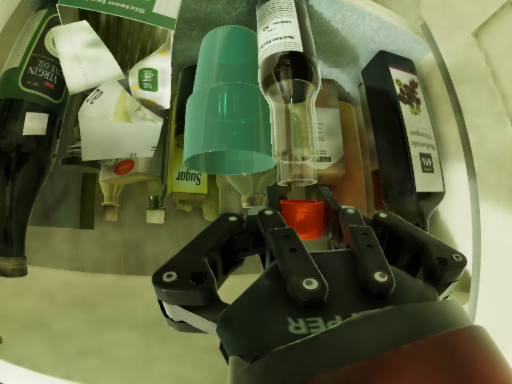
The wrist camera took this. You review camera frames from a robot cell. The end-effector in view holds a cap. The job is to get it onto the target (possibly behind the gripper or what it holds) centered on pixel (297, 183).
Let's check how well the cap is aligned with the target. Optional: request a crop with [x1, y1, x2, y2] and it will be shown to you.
[230, 170, 330, 270]
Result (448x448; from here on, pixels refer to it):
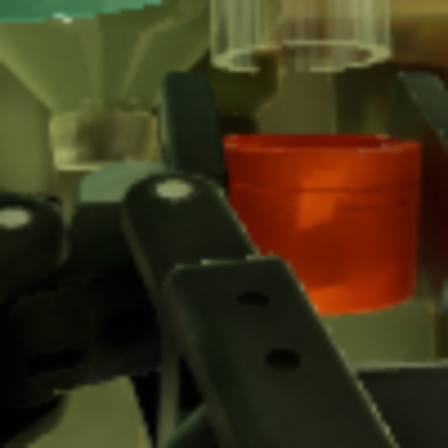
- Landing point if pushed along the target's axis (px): [308, 61]
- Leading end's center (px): [312, 140]
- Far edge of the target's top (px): [302, 72]
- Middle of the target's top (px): [301, 58]

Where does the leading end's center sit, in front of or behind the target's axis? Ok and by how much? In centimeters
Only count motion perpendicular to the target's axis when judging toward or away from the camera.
Can't tell exactly from this view: probably between 0.30 cm in front and 1.30 cm behind. A closer look or another angle would help.

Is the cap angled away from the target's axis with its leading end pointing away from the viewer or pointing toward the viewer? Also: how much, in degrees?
10 degrees toward
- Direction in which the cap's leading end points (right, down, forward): [0.00, -1.00, -0.04]

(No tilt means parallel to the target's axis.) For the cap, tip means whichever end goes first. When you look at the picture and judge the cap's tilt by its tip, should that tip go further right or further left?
The tip should go further left.

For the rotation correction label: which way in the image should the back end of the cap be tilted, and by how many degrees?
Right, 3°
